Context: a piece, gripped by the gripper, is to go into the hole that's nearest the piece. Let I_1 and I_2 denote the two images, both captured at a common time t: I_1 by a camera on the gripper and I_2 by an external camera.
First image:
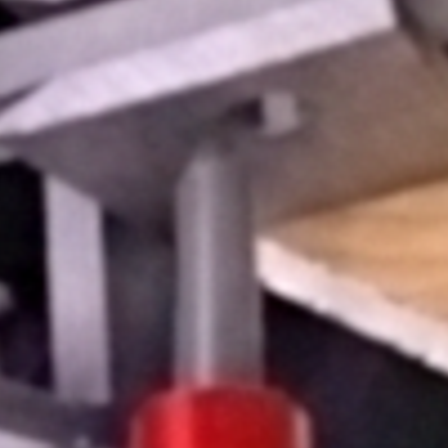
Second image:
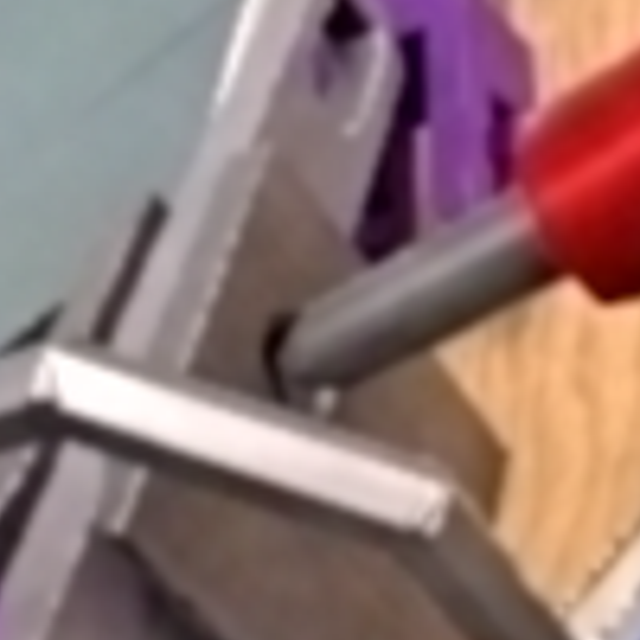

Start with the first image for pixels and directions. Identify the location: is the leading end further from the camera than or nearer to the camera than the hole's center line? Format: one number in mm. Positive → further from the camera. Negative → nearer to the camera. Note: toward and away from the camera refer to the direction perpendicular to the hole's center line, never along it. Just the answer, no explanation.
-2.2
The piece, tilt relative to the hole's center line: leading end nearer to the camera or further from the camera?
Further
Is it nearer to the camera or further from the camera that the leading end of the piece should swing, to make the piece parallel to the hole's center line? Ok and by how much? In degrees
Nearer, 12°
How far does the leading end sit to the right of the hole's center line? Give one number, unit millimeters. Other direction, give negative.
-6.4
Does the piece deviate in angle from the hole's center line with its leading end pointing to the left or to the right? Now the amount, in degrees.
Right, 4°
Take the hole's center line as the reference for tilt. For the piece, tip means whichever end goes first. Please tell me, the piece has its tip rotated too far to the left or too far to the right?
Too far to the right.
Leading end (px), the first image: (216, 146)
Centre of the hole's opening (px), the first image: (268, 114)
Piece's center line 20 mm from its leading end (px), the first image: (218, 302)
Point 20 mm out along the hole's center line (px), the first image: (287, 277)
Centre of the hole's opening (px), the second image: (298, 367)
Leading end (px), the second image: (295, 368)
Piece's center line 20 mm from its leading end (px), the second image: (457, 280)
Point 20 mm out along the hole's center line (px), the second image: (478, 317)
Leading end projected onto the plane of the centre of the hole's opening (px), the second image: (259, 378)
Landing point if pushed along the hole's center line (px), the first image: (213, 113)
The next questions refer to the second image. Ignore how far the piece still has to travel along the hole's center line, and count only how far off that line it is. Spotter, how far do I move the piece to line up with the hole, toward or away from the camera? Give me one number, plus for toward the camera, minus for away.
-6.7 mm
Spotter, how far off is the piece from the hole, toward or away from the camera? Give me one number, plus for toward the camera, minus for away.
+6.7 mm
